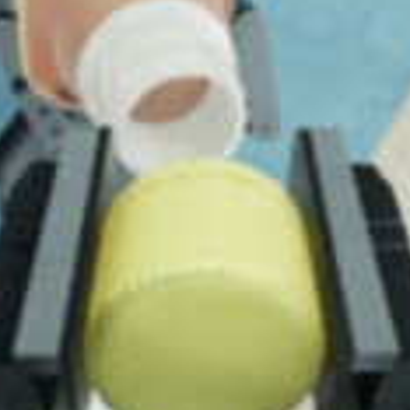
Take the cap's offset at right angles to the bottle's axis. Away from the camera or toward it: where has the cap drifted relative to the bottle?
Away from it
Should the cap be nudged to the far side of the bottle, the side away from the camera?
No
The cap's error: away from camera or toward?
Away from the camera.
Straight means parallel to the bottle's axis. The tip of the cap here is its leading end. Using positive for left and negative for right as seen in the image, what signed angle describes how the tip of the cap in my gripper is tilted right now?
-14°
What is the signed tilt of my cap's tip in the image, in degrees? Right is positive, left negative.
14°
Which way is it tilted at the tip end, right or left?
right
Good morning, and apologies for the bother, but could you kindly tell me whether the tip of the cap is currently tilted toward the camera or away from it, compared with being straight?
Away
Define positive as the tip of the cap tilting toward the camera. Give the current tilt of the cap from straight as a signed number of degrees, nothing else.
-5
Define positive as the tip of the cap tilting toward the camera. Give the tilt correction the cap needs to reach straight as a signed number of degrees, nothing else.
5
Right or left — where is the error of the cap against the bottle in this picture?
Left
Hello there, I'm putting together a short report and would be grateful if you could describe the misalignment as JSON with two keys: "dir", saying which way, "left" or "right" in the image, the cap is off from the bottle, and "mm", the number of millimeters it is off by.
{"dir": "left", "mm": 3.8}
